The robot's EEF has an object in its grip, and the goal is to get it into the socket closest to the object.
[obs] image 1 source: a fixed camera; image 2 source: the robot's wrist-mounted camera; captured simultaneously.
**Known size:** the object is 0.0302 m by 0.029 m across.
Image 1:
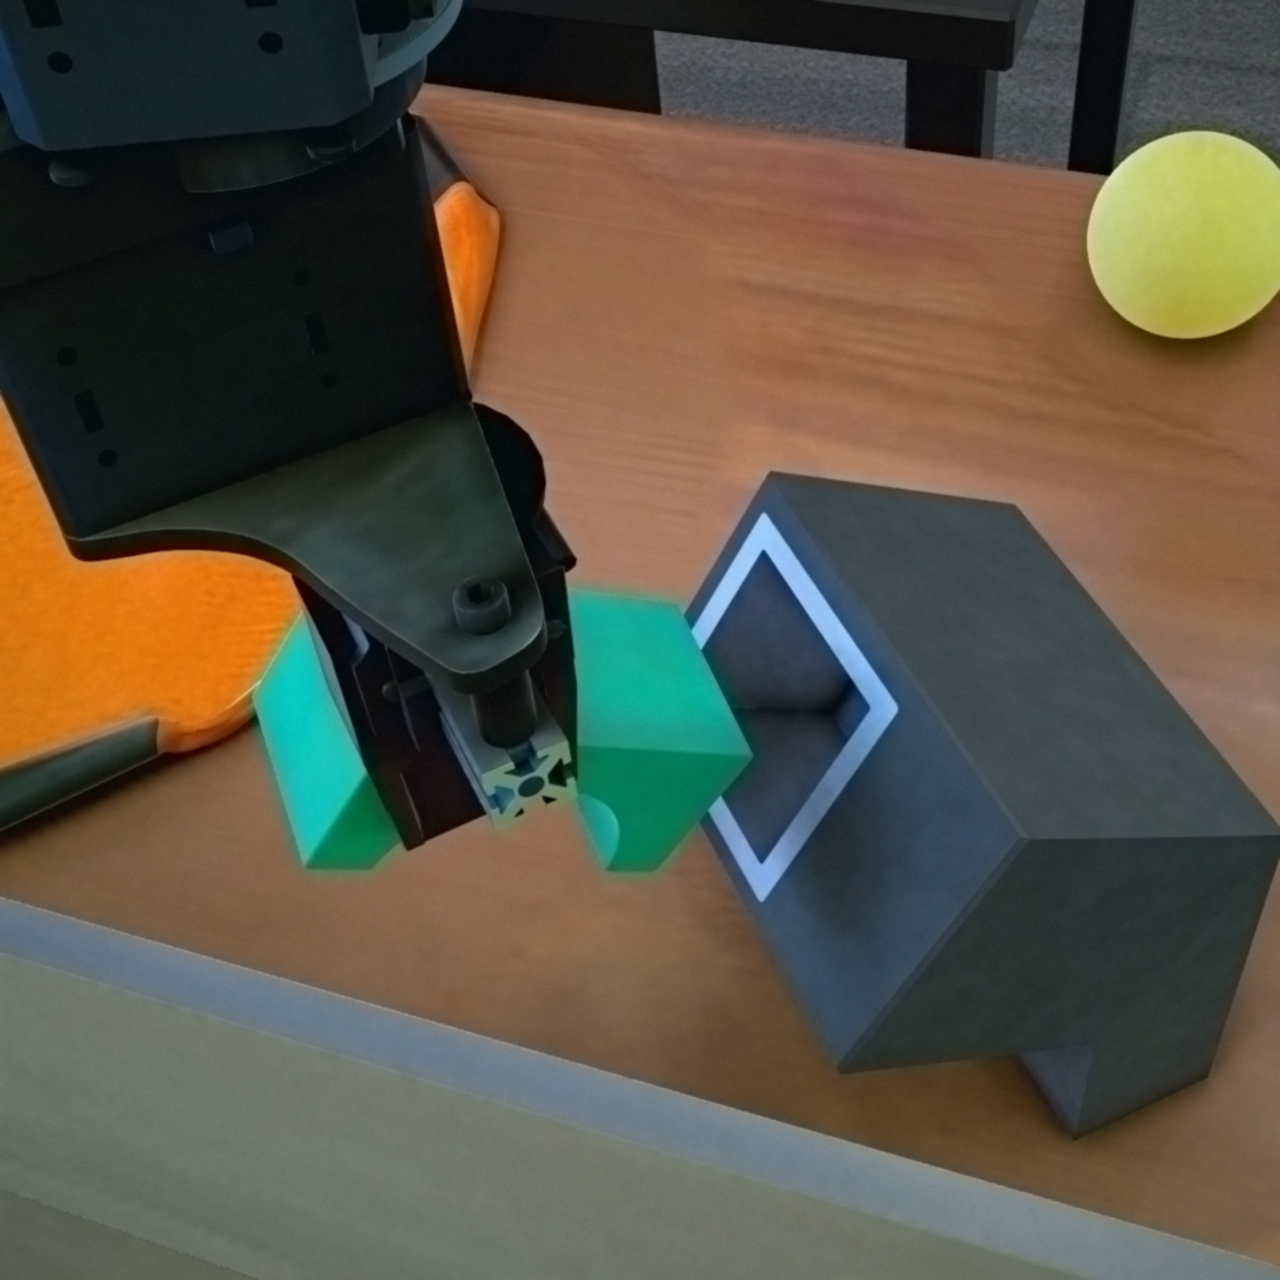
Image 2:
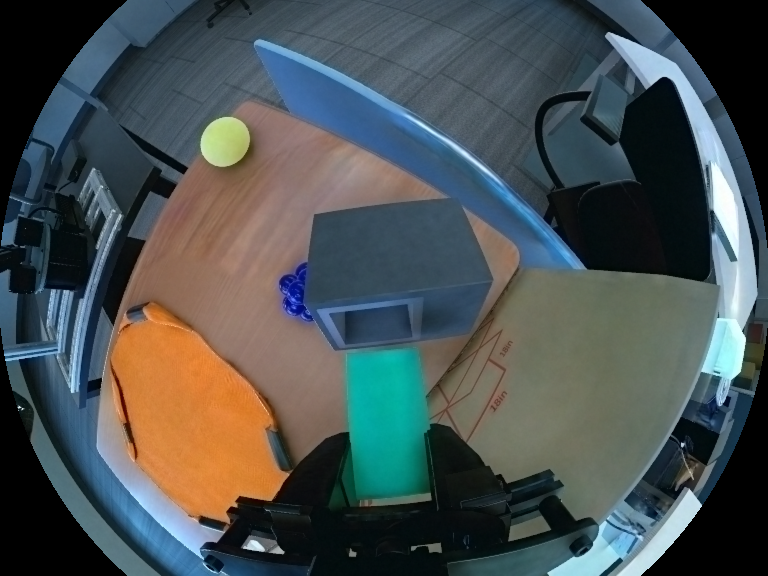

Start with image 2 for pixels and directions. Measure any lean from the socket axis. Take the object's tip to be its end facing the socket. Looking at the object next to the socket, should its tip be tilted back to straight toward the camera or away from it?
Its tip should be tilted back toward the camera.

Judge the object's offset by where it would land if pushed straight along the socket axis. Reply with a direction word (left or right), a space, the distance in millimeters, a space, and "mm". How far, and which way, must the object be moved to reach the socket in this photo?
left 1.9 mm

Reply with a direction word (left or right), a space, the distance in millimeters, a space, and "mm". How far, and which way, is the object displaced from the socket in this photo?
right 1.9 mm

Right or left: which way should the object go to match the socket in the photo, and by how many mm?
Left, 1.9 mm

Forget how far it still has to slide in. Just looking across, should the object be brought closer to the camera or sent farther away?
closer

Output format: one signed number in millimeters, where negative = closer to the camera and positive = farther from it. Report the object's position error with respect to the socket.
5.9

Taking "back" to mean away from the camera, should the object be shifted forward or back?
forward

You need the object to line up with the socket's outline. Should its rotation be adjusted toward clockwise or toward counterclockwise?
It should be adjusted toward counterclockwise.

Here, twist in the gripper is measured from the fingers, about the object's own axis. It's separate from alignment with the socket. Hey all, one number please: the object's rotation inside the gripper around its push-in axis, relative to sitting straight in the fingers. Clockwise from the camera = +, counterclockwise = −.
8°

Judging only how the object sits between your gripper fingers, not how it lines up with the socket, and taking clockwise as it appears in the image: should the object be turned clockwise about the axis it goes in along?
No

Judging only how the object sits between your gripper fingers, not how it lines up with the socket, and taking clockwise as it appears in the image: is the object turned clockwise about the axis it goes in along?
Yes
